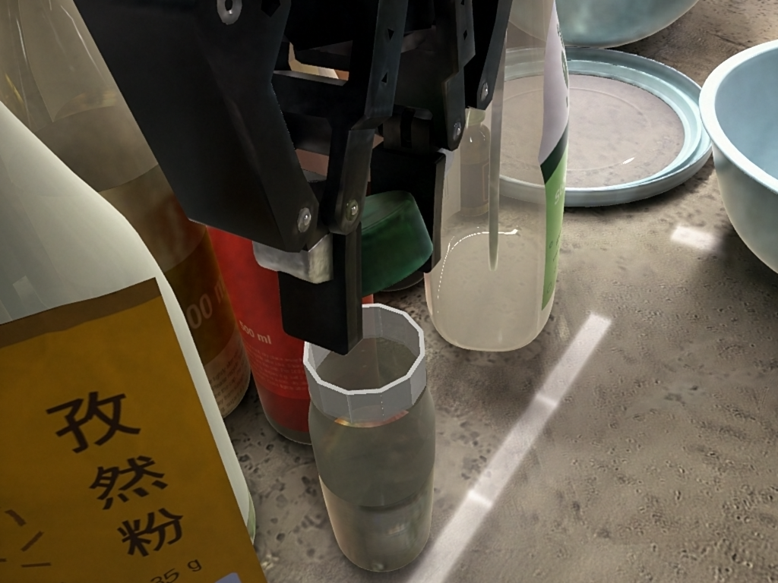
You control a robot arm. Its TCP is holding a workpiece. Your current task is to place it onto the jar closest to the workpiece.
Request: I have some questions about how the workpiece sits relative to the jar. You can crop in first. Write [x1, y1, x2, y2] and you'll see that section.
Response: [190, 180, 480, 470]
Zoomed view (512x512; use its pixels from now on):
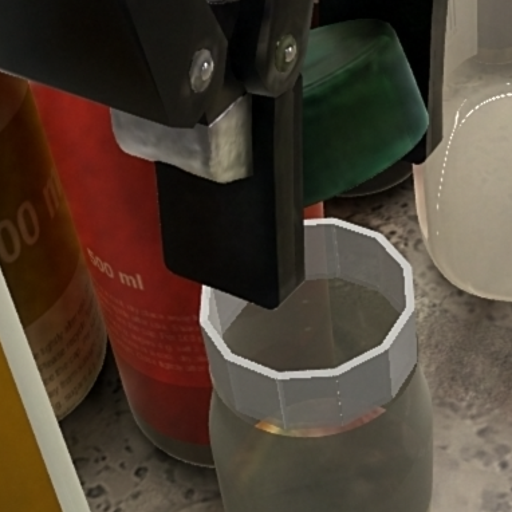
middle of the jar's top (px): (306, 293)
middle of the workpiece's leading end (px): (311, 166)
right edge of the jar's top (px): (414, 279)
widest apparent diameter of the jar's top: 216 px
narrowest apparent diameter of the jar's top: 159 px
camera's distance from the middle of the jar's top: 21.9 cm
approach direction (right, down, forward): [0.07, 0.72, 0.69]
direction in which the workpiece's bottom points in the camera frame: [0.36, 0.87, 0.35]
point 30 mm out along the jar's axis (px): (288, 161)
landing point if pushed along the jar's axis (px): (321, 246)
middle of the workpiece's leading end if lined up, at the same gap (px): (295, 213)

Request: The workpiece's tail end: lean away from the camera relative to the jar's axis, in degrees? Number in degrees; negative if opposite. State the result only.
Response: 23

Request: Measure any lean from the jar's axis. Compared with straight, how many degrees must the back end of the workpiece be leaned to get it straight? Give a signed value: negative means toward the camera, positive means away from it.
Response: -23°

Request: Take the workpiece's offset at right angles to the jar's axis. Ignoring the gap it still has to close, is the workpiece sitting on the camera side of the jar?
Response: No

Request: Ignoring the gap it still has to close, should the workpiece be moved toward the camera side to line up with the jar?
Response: Yes

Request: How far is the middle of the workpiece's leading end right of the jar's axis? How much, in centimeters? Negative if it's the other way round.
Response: 0.35

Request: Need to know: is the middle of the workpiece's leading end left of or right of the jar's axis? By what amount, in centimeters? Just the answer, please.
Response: right, 0.35 cm

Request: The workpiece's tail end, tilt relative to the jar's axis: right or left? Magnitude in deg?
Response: left, 15°

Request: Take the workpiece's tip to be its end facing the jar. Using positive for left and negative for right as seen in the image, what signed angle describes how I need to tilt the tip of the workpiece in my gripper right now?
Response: 15°
